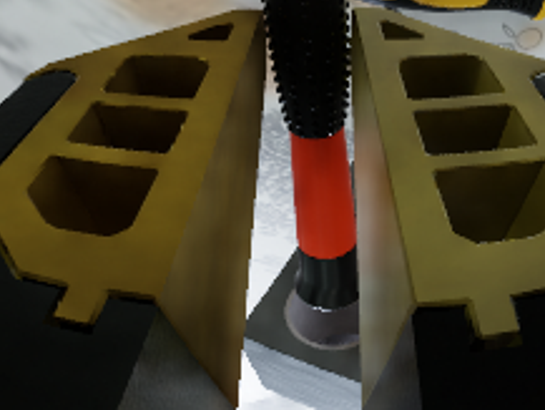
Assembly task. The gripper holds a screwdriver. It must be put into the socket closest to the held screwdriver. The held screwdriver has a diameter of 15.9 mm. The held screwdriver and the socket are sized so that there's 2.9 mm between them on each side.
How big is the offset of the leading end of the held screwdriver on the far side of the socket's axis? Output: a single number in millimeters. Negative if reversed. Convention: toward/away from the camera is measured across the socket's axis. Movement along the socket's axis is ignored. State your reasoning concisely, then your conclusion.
Leading end at (331, 286), socket at (335, 308)
Gap along the axis ≈ 15.5 mm
Pushed straight in, it lands at (336, 314)
Its miss has a component of 6.5 px closer to the camera
Scale that way ≈ 3.37 px/mm
Offset = 6.5 / 3.37 = 1.9 mm
Answer: -1.9

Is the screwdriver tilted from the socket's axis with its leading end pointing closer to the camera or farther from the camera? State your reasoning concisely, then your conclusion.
Leading end at (331, 286)
50 mm back along its center line: (315, 115)
If it were straight, that would be at (308, 145)
The difference has a component of 31.9 px farther from the camera
At about 4.02 px/mm, that's 31.9 / 4.02 = 7.9 mm
Its rear end leans asin(7.9 / 50) = 9° that way, so its leading end points closer to the camera
Answer: closer
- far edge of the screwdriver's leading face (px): (327, 262)
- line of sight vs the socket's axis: 27 deg
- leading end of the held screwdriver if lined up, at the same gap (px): (330, 279)
